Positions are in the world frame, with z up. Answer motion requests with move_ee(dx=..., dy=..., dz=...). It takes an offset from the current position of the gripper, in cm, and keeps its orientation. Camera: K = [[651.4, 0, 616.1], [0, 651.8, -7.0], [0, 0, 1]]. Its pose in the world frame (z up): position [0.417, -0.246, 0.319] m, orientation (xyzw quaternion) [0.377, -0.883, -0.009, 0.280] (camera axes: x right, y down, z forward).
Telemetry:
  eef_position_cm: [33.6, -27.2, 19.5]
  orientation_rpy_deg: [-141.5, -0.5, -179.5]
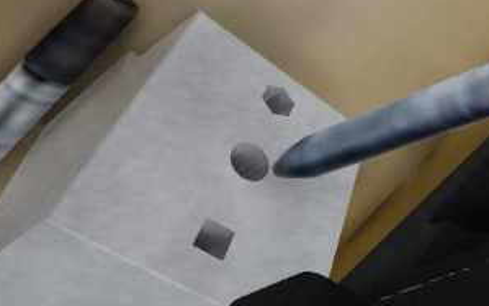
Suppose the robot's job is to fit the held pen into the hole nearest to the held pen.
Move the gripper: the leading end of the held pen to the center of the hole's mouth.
move_ee(dx=0.6, dy=0.6, dz=-0.8)

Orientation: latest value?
[-141.5, -0.5, -179.5]
